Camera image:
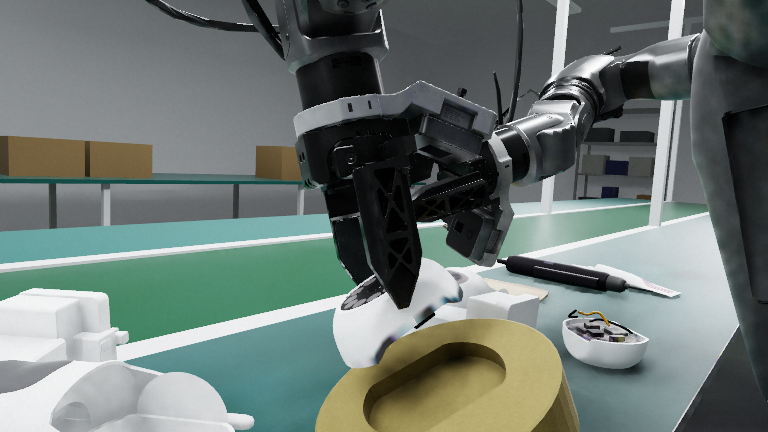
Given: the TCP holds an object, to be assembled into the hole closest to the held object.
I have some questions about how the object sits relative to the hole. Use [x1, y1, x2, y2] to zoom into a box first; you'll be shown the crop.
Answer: [310, 132, 610, 432]
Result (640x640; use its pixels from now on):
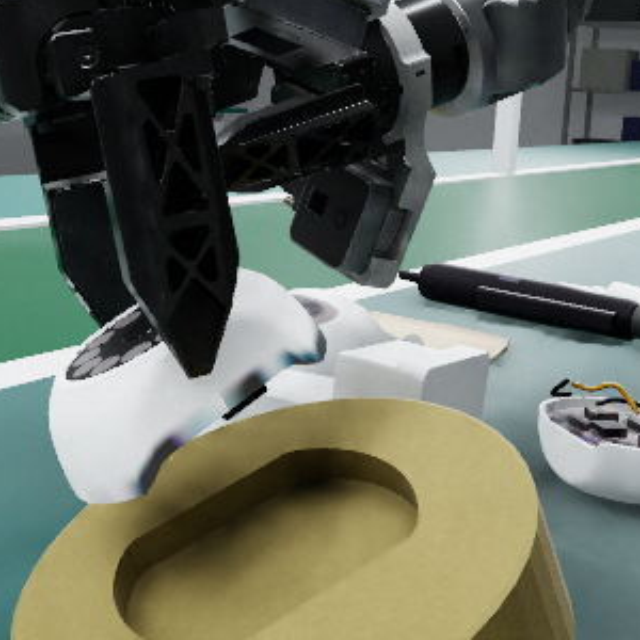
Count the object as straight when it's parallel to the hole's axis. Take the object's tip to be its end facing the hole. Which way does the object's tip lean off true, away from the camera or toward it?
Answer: Toward
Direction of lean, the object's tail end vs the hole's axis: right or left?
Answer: Left
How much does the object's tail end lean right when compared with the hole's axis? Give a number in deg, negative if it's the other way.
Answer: -10
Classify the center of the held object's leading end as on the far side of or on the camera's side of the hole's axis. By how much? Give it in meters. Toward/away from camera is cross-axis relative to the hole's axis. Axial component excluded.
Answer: Far side, 0.0276 m
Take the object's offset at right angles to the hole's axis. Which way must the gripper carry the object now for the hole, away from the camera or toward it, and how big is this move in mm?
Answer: Toward the camera, 27.6 mm.
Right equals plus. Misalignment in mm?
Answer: -3.4 mm
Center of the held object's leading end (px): [199, 411]
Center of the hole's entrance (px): [261, 538]
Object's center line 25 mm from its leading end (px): [154, 337]
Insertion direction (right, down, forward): [0.34, 0.91, 0.22]
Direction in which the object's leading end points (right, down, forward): [0.51, 0.85, 0.12]
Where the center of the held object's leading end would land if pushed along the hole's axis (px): [231, 492]
